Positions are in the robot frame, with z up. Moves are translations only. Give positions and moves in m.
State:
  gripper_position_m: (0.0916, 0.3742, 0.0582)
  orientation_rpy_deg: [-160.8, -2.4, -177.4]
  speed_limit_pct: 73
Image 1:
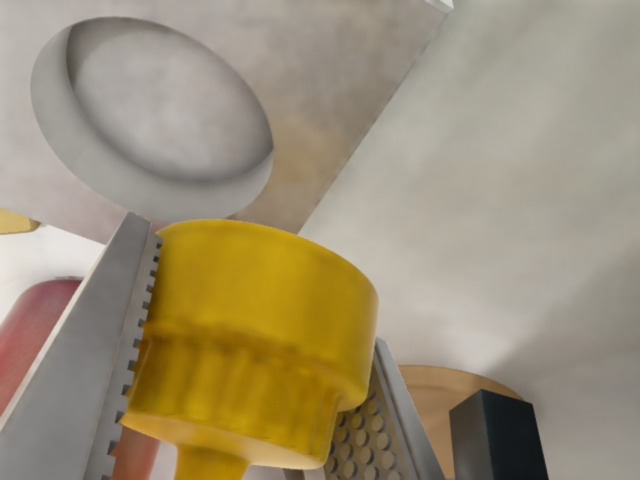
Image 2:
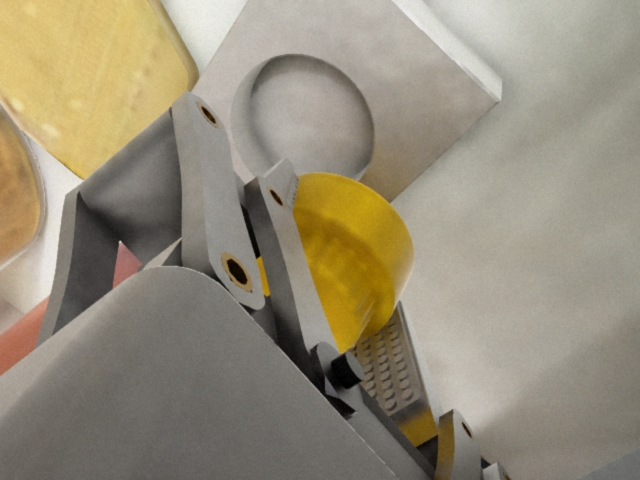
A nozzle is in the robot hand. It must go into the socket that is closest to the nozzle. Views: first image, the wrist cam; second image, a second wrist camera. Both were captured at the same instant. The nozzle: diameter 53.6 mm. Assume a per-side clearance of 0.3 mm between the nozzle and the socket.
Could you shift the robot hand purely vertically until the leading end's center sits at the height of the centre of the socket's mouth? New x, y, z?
(0.0916, 0.3742, 0.0359)

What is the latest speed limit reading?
73%
